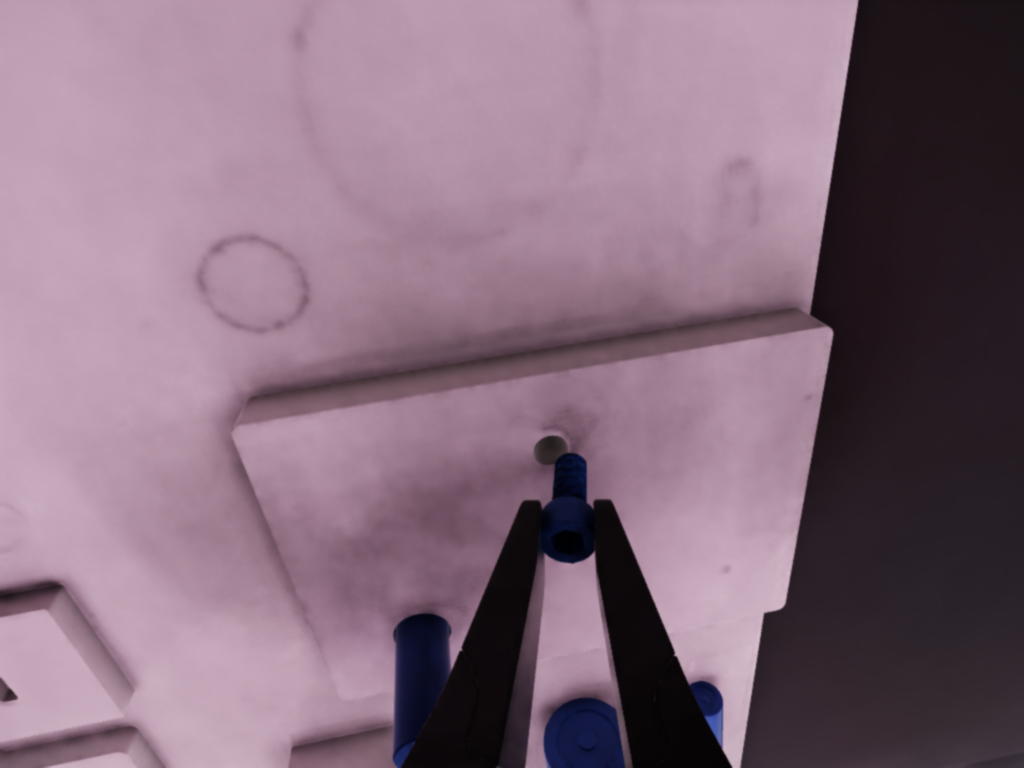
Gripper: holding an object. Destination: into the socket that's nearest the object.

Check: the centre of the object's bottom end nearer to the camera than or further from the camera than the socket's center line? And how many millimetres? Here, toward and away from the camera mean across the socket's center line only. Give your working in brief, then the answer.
Leading end at (570, 464), socket at (550, 450)
Gap along the axis ≈ 3.6 mm
Pushed straight in, it lands at (567, 456)
Its miss has a component of 11.6 px further from the camera
Scale that way ≈ 3.06 px/mm
Offset = 11.6 / 3.06 = 3.8 mm
So: 3.8 mm further

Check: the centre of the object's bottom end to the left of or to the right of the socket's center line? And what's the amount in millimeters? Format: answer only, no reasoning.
3.5 mm right

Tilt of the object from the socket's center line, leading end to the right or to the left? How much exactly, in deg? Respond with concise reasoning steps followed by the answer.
Leading end at (570, 464)
20 mm back along its center line: (568, 517)
If it were straight, that would be at (591, 516)
The difference has a component of 21.9 px to the left
At about 4.38 px/mm, that's 21.9 / 4.38 = 5.0 mm
Its back end leans asin(5.0 / 20) = 14° that way, so its leading end points to the right
So: 14 deg right
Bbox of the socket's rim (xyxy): [534, 436, 567, 464]
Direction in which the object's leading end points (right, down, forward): [0.11, -0.48, 0.87]
